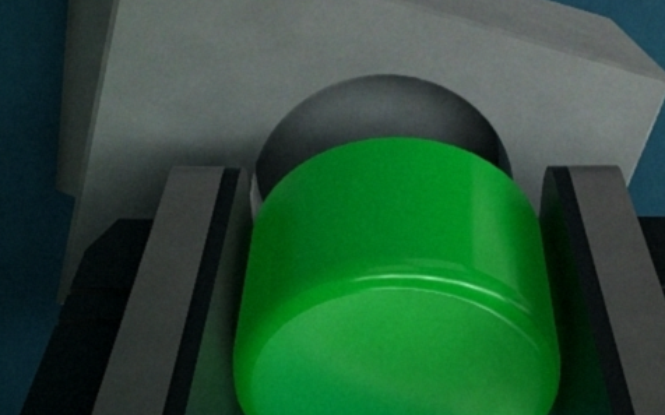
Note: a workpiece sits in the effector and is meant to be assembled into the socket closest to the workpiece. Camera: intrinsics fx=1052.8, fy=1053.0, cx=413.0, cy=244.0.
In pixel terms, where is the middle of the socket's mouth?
(383, 202)

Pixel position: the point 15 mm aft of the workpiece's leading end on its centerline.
(396, 361)

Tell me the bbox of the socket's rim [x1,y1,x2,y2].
[250, 74, 514, 316]

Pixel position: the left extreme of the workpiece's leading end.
(254, 268)

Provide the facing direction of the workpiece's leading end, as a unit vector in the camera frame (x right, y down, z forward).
[-0.01, -0.66, 0.75]

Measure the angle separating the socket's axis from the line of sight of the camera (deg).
23.9°

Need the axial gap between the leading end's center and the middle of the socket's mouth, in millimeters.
17.9 mm

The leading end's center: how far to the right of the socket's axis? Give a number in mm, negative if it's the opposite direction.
+0.6

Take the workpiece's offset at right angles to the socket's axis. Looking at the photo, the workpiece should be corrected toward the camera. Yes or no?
No

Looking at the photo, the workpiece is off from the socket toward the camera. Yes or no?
Yes

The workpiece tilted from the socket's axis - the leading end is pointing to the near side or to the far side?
near side
